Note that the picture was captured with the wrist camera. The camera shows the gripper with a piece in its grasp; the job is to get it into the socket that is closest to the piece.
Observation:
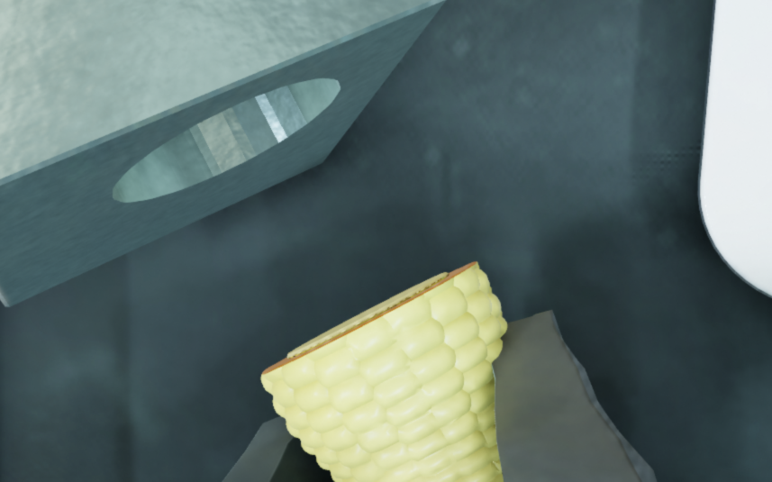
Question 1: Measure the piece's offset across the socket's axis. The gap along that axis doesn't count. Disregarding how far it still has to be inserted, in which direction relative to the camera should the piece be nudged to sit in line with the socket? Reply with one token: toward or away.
away
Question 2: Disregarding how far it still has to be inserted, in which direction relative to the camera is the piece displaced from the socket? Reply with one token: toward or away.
toward
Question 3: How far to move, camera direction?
3 mm away from the camera.
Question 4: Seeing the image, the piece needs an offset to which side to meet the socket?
The left
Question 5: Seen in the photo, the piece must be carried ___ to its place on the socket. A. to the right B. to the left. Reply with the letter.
B
